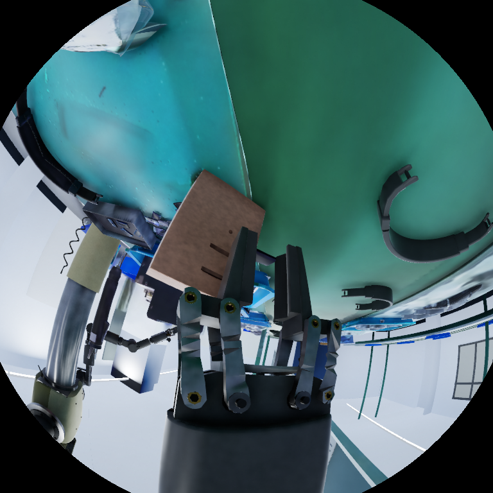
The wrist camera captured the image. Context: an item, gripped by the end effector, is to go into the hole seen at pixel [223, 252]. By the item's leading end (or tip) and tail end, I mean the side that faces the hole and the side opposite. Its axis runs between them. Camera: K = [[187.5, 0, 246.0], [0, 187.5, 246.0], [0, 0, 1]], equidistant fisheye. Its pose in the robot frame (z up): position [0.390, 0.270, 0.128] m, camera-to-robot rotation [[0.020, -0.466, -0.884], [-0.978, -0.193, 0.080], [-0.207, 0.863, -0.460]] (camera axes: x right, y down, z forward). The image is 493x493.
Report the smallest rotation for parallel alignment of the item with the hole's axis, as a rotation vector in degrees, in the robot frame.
[-3, -4, -7]
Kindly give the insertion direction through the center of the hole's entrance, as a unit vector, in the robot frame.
[-0.81, 0.58, 0.00]
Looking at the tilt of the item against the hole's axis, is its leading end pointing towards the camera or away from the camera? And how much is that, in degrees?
2° away
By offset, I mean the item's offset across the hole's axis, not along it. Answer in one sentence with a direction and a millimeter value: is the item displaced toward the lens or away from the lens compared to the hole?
It is displaced 12.9 mm away from the lens.
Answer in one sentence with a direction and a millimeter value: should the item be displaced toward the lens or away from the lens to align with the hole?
It should be displaced 12.9 mm toward the lens.
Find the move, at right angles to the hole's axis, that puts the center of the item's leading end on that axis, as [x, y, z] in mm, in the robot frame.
[11.9, 16.7, -3.1]
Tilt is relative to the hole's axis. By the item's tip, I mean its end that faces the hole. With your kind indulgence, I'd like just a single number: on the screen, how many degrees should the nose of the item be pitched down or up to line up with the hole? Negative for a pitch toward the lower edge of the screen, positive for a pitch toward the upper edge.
+8°
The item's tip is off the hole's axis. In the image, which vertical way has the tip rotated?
Down
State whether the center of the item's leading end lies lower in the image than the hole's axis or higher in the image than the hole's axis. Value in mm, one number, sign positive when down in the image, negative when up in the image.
16.3
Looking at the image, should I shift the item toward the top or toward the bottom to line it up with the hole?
Shift it toward the top of the image.
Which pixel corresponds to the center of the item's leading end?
(253, 259)
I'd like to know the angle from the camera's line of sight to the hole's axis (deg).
33
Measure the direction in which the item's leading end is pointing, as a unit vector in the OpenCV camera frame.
[-0.49, 0.38, 0.78]
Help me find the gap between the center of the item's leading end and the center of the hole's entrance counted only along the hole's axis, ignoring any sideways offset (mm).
19.7
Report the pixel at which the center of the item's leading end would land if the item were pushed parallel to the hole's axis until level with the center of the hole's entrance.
(241, 264)
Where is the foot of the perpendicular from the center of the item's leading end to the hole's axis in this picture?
(235, 246)
